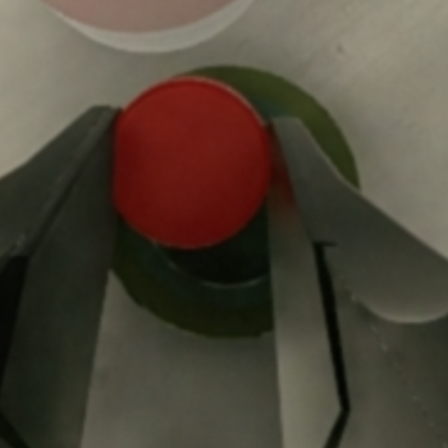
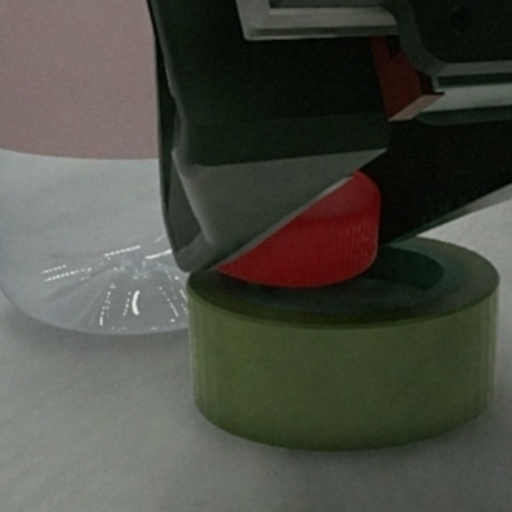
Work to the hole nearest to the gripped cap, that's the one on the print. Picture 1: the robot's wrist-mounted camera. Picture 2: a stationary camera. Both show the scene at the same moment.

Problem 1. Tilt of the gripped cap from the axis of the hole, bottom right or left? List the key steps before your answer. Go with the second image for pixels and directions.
Bottom at [286, 243]
10 mm back along its center line: [290, 191]
If it were straight, that would be at [285, 188]
The difference has a component of 5.5 px right
At about 5.91 px/mm, that's 5.5 / 5.91 = 0.9 mm
Its rear end leans asin(0.9 / 10) = 5° that way, so its bottom points left
Final answer: left
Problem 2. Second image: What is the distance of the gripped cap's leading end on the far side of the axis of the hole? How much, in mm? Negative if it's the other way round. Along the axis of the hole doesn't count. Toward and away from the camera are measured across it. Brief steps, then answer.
Bottom at [286, 243], hole at [345, 271]
Gap along the axis ≈ 4.2 mm
Pushed straight in, it lands at [287, 266]
Its miss has a component of 6.3 px farther from the camera
Scale that way ≈ 1.71 px/mm
Offset = 6.3 / 1.71 = 3.7 mm
Final answer: 3.7
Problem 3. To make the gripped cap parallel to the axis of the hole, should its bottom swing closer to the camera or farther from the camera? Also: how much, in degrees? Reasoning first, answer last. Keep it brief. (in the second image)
If it were straight, the gripped cap would be seen about 74° from end-on
It's seen about 64° from end-on
Its rear end leans 74 - 64 = 10° closer to the camera, so its bottom points farther from the camera
Final answer: closer, 10 degrees
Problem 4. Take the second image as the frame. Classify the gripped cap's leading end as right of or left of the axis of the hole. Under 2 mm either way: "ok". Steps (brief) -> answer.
Bottom at [286, 243], hole at [345, 271]
Gap along the axis ≈ 4.2 mm
Pushed straight in, it lands at [287, 266]
Its miss has a component of 57.8 px left
Scale that way ≈ 5.77 px/mm
Offset = 57.8 / 5.77 = 10.0 mm
Final answer: left
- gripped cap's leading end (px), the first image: [190, 155]
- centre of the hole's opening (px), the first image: [227, 196]
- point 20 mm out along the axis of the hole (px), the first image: [226, 194]
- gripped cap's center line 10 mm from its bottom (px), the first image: [187, 163]
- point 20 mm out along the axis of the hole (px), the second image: [343, 158]
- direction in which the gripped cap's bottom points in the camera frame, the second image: [-0.13, 0.89, 0.43]
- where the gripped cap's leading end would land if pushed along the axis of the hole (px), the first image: [191, 157]
